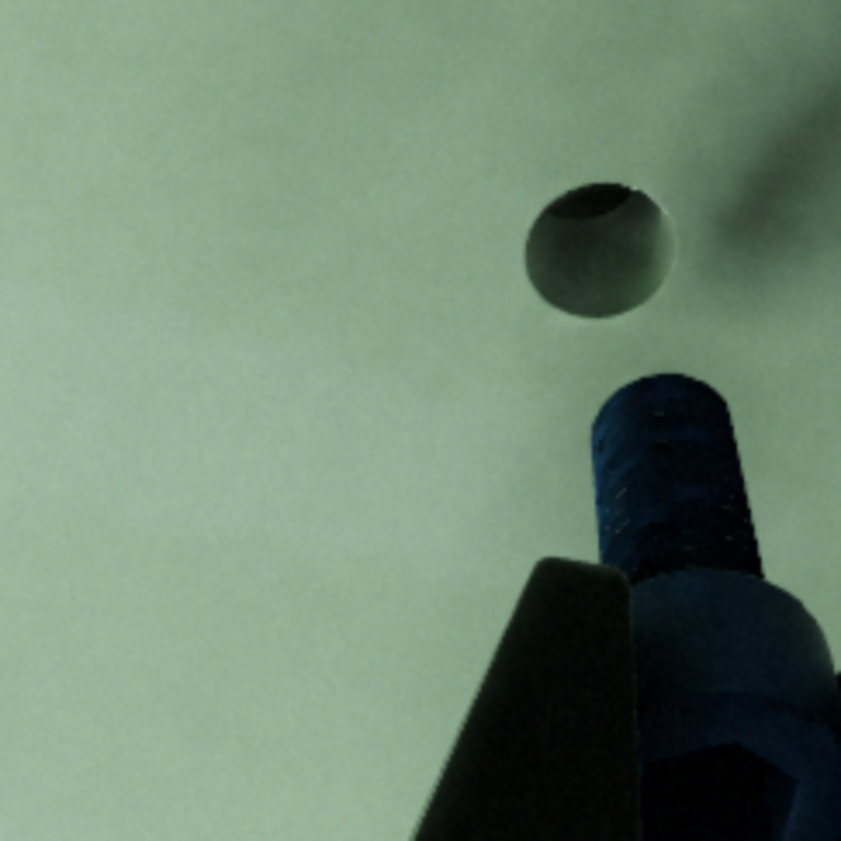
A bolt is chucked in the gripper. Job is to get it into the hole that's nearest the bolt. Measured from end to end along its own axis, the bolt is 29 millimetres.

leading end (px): (661, 428)
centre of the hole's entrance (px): (601, 252)
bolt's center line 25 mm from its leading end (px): (702, 751)
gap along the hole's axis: 9.8 mm
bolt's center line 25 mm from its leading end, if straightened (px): (739, 739)
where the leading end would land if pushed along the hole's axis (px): (639, 342)
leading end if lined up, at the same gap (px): (620, 331)
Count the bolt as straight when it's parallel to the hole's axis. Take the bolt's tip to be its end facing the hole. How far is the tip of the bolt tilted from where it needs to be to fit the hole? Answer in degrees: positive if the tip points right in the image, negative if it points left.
+4°
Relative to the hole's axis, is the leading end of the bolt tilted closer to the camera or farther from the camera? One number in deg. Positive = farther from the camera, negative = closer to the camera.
0
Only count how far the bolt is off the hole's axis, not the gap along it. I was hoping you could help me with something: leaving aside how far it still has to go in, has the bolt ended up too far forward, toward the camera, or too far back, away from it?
back
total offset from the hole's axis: 6.9 mm
